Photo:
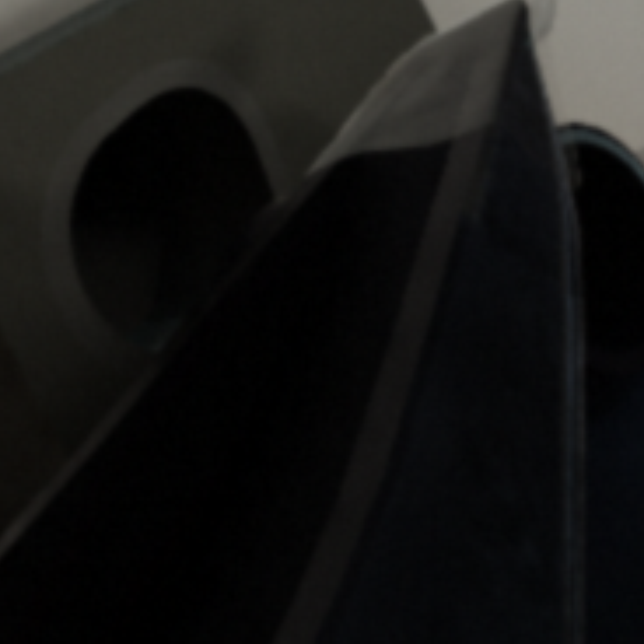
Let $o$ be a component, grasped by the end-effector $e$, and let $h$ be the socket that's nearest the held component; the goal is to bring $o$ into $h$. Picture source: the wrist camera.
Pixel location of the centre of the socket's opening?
(183, 216)
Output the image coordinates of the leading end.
(288, 314)
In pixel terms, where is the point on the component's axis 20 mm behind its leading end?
(478, 264)
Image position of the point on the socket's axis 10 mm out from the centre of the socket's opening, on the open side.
(256, 203)
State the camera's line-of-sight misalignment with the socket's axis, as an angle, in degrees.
31
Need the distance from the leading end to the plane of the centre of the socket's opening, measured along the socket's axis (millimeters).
7.1
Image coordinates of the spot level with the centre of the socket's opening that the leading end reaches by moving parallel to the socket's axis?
(235, 319)
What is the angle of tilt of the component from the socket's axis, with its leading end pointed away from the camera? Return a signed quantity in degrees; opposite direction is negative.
-4
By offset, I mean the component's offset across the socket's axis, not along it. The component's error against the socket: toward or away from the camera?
Away
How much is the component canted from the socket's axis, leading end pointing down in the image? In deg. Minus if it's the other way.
6
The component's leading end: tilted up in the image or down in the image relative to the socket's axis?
Down
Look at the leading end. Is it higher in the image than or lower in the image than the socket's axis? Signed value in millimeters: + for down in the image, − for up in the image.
8.0
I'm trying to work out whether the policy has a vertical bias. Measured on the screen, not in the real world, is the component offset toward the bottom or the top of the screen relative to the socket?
Bottom
